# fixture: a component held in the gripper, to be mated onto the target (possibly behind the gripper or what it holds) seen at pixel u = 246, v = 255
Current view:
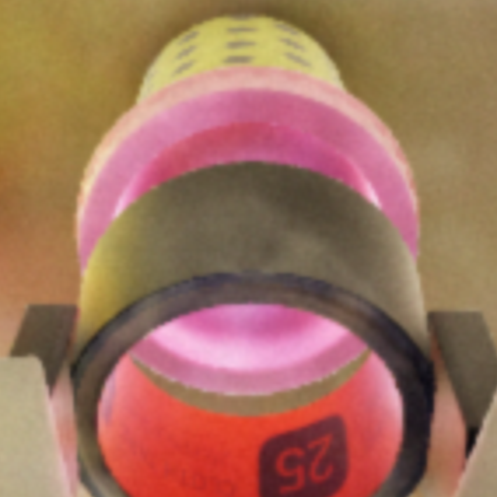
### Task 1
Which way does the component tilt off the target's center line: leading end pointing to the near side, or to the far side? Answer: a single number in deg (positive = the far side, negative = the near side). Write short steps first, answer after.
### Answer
If it were straight, the component would be seen about 29° from end-on
It's seen about 34° from end-on
Its back end leans 34 - 29 = 5° to the far side, so its leading end points to the near side
Answer: -5
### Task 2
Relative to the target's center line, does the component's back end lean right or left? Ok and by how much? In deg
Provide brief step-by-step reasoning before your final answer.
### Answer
Leading end at (248, 309)
20 mm back along its center line: (248, 399)
If it were straight, that would be at (251, 387)
The difference has a component of 3.6 px left
At about 8.07 px/mm, that's 3.6 / 8.07 = 0.4 mm
Its back end leans asin(0.4 / 20) = 1° that way, so its leading end points right
Answer: 1 degree left
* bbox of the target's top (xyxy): [79, 94, 419, 397]
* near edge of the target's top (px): (240, 92)
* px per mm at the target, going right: 6.8
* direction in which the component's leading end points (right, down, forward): [0.07, -0.62, 0.78]
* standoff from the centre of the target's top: 17.7 mm
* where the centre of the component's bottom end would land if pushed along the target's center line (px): (246, 250)
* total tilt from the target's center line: 5 degrees
